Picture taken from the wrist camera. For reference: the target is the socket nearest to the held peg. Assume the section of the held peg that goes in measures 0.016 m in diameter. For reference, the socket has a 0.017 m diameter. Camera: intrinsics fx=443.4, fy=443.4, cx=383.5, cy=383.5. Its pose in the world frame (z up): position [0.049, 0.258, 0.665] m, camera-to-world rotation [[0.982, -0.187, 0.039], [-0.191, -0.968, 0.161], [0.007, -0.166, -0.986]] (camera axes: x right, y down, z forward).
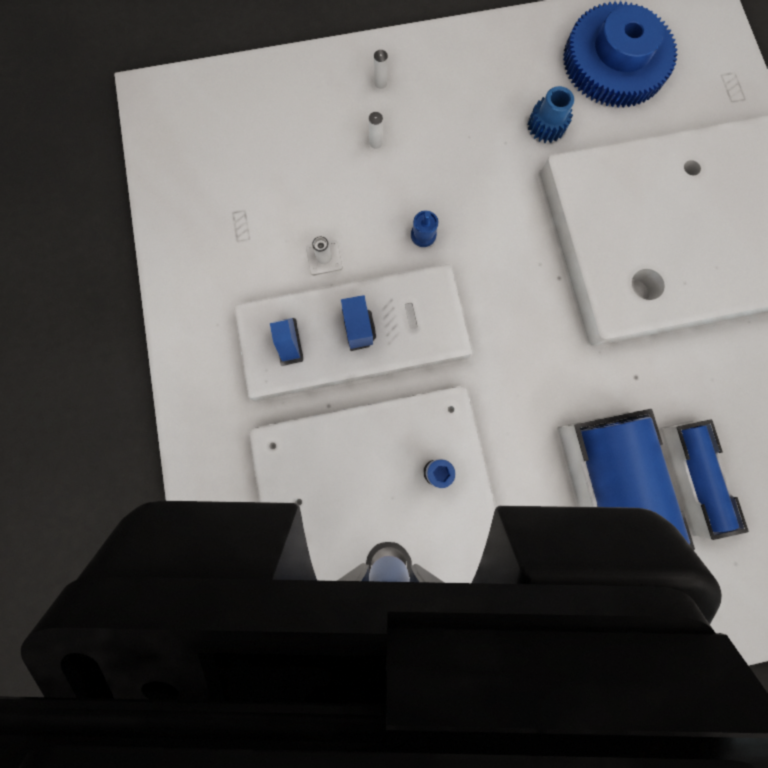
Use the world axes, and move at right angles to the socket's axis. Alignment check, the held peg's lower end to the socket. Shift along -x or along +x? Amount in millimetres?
0.0 mm

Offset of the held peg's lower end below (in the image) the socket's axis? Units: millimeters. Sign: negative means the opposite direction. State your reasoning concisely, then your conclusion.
Leading end at (388, 576), socket at (388, 566)
Gap along the axis ≈ 30.5 mm
Pushed straight in, it lands at (387, 559)
Its miss has a component of 6.8 px up in the image
Scale that way ≈ 2.22 px/mm
Offset = 6.8 / 2.22 = 3.1 mm
Final answer: -3.1

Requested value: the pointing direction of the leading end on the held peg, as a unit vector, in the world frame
[0.01, -0.02, -1.00]

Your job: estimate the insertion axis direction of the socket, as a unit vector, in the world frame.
[0.00, 0.00, -1.00]

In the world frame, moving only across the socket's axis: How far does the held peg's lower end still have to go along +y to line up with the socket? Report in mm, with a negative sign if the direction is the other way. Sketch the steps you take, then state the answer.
Move right ≈ 0.6 mm, along [0.98, -0.19, 0.00]
Move down in the image ≈ 3.0 mm, along [-0.19, -0.98, 0.00]
y: 0.6 × -0.19 + 3.0 × -0.98 = -3.1 mm
Final answer: -3.1

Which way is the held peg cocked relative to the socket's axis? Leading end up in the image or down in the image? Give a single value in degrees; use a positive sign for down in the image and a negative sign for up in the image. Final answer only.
1

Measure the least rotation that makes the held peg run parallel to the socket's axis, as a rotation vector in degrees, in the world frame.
[1, 0, 0]

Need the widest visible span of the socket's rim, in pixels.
38 px

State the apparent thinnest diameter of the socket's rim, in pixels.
36 px

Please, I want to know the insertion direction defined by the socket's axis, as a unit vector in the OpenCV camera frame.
[-0.01, 0.17, 0.99]
